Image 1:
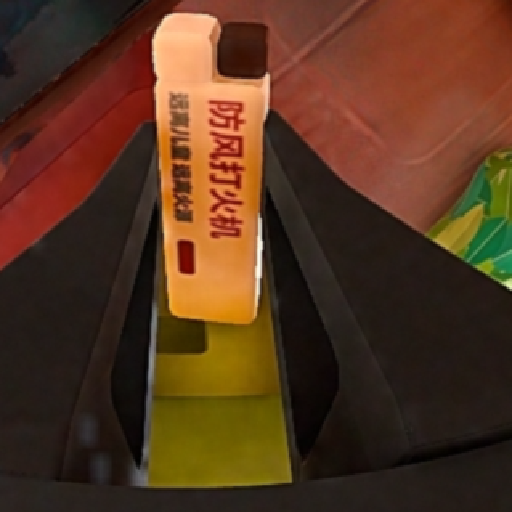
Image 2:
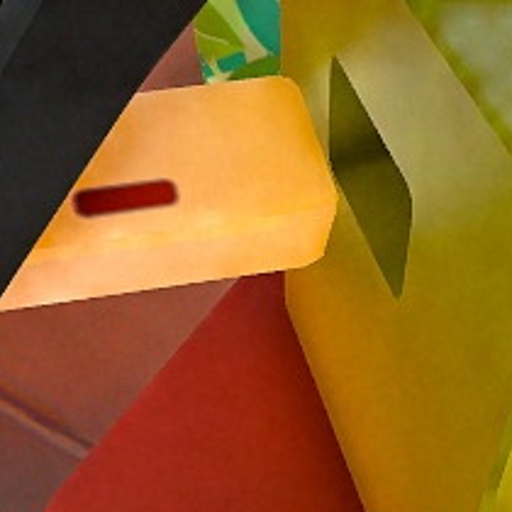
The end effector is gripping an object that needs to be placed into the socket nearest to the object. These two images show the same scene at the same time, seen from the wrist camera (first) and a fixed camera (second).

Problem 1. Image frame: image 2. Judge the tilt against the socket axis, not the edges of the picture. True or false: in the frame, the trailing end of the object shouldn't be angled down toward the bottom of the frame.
False
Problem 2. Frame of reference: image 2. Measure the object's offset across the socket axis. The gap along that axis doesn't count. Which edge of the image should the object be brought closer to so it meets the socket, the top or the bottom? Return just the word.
bottom
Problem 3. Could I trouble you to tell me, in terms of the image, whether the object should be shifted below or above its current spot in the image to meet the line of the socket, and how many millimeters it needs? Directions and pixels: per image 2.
Below, 2 mm
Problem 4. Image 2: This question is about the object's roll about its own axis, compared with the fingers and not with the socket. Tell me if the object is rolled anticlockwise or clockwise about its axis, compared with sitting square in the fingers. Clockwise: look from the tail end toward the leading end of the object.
Clockwise
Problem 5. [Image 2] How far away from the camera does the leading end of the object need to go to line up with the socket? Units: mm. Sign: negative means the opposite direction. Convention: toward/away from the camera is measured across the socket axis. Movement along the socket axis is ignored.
-15
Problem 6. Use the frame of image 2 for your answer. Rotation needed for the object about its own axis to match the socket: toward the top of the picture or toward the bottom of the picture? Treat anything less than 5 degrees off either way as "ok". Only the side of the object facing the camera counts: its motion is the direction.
Up
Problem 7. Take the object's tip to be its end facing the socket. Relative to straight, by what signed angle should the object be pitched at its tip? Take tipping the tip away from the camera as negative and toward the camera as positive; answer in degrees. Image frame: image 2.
+5°
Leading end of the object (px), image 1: (214, 308)
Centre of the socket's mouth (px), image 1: (157, 334)
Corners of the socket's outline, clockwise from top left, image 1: (109, 314), (207, 316), (208, 353), (102, 351)
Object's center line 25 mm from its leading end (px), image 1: (214, 232)
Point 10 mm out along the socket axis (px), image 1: (154, 302)
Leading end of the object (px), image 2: (313, 168)
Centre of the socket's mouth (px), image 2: (365, 176)
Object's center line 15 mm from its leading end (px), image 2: (176, 186)
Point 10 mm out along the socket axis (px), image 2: (259, 202)
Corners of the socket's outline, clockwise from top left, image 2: (331, 47), (414, 196), (400, 309), (327, 161)
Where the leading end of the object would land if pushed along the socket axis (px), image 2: (322, 165)
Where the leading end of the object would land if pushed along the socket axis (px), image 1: (214, 311)
